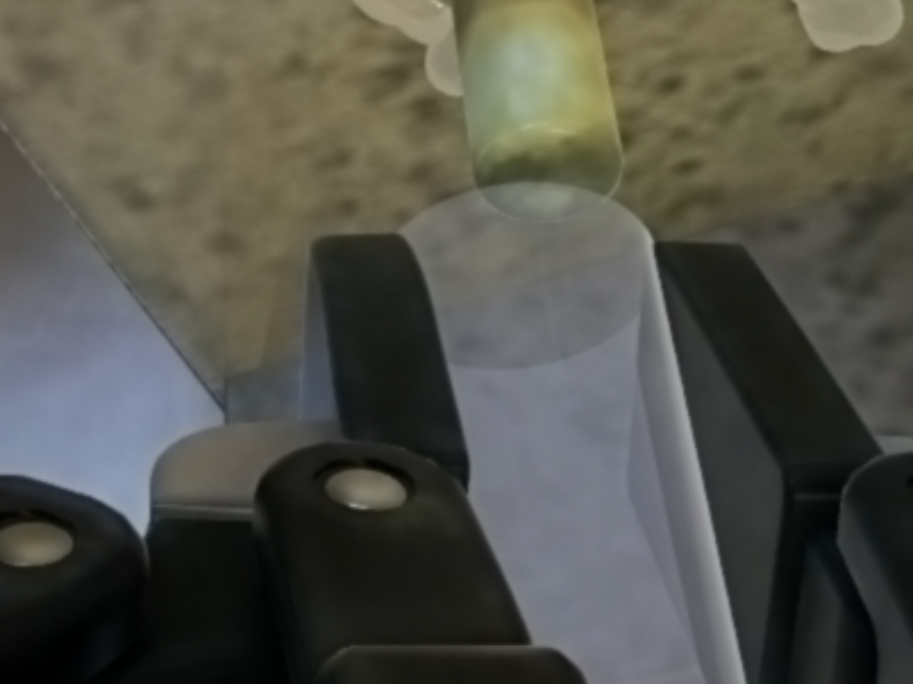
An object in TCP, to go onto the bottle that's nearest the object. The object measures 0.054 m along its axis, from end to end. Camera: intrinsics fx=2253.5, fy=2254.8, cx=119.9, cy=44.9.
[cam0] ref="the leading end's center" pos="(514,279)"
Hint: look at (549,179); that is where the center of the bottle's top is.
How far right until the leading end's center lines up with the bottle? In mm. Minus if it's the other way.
4

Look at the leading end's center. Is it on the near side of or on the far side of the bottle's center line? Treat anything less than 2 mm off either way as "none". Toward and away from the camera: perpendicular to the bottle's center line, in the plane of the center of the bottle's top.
Near side

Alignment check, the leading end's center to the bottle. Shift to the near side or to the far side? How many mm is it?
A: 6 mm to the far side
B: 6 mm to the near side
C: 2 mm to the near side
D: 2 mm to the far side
A

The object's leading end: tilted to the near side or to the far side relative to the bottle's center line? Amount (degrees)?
0.8 degrees to the far side

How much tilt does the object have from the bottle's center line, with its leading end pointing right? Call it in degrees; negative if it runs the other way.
-1.4

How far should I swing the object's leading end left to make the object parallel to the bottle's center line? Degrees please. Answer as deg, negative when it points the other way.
-1.4
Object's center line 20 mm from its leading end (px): (550,499)
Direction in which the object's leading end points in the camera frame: [0.01, -0.67, 0.74]
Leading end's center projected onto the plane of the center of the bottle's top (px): (495,138)
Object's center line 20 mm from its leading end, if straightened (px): (543,502)
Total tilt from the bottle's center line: 1.6 degrees
